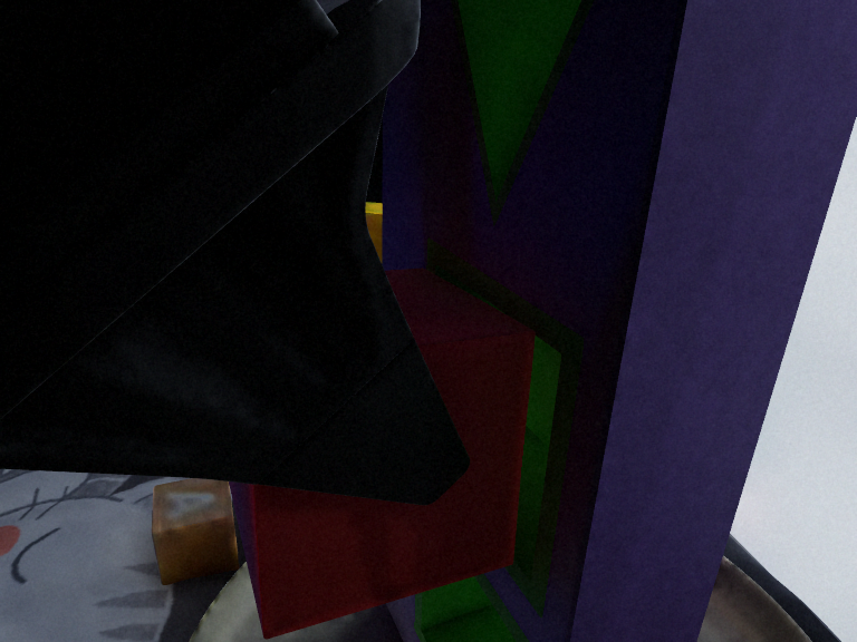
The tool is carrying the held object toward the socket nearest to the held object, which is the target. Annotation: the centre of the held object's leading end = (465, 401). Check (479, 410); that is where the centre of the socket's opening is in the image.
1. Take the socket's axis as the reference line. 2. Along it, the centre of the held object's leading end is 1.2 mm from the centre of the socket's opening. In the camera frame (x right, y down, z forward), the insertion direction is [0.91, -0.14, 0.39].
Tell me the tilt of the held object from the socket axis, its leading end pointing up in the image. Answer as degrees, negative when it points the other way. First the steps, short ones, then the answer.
Leading end at (465, 401)
10 mm back along its center line: (424, 408)
If it were straight, that would be at (424, 410)
The difference has a component of 1.5 px up in the image
At about 4.62 px/mm, that's 1.5 / 4.62 = 0.3 mm
Its rear end leans asin(0.3 / 10) = 2° that way, so its leading end points down in the image
Final answer: -2
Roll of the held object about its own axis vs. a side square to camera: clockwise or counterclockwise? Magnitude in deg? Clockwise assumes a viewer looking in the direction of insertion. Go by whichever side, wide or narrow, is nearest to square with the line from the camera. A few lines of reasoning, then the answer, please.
Across its leading end, its midline runs from (459, 497) to (471, 293)
Square to the camera, that would run from (486, 516) to (445, 292)
So it's rolled about 29° clockwise
Final answer: Clockwise, 29°
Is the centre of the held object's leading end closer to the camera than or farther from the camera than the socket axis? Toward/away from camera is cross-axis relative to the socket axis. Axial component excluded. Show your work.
Leading end at (465, 401), socket at (479, 410)
Gap along the axis ≈ 1.2 mm
Pushed straight in, it lands at (470, 400)
Its miss has a component of 7.0 px farther from the camera
Scale that way ≈ 1.95 px/mm
Offset = 7.0 / 1.95 = 3.6 mm
Final answer: Farther
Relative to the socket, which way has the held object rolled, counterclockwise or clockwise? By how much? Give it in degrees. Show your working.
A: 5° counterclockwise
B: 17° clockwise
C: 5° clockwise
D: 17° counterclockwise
Across its leading end, its midline runs from (459, 497) to (471, 293)
Matched to the socket, that would run from (456, 492) to (476, 296)
So it's rolled about 5° counterclockwise
Final answer: A
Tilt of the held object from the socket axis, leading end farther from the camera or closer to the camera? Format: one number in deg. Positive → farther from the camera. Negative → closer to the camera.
1
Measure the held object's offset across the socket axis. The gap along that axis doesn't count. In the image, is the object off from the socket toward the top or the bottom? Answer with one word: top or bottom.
top
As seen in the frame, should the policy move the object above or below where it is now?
Below
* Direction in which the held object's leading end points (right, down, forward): [0.91, -0.10, 0.40]
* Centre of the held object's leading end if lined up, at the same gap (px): (474, 411)
